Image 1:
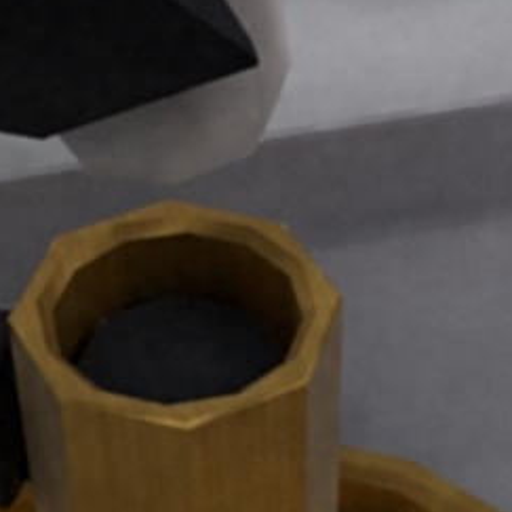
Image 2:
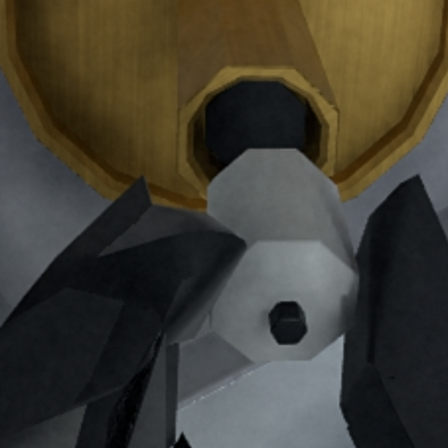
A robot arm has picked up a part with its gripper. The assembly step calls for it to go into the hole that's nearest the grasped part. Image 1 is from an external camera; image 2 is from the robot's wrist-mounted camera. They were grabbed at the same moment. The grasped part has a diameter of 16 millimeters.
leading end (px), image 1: [166, 118]
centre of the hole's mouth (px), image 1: [177, 305]
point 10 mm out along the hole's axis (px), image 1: [171, 200]
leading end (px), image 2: [269, 197]
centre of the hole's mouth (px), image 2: [257, 143]
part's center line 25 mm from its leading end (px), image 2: [287, 320]
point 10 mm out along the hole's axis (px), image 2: [262, 173]
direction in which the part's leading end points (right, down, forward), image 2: [-0.11, -0.45, 0.89]
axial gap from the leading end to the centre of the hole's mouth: 17.5 mm
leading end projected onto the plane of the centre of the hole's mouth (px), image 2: [260, 142]
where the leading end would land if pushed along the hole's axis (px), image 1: [177, 308]

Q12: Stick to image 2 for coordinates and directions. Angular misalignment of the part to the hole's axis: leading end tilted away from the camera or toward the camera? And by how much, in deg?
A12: toward, 5 degrees

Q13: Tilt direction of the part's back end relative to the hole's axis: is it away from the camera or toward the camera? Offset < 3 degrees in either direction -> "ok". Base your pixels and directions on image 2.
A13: away

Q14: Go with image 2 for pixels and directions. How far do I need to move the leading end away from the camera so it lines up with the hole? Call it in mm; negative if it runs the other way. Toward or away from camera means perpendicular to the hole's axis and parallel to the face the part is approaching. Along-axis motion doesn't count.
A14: 0.1

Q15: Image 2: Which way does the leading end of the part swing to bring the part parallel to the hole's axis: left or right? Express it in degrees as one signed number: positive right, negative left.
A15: -1

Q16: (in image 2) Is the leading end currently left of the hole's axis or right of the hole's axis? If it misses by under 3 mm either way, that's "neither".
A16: neither

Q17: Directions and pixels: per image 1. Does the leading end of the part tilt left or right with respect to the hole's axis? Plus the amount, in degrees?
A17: right, 5 degrees

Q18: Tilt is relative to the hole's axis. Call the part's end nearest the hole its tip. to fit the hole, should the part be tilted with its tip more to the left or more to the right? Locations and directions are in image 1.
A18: left
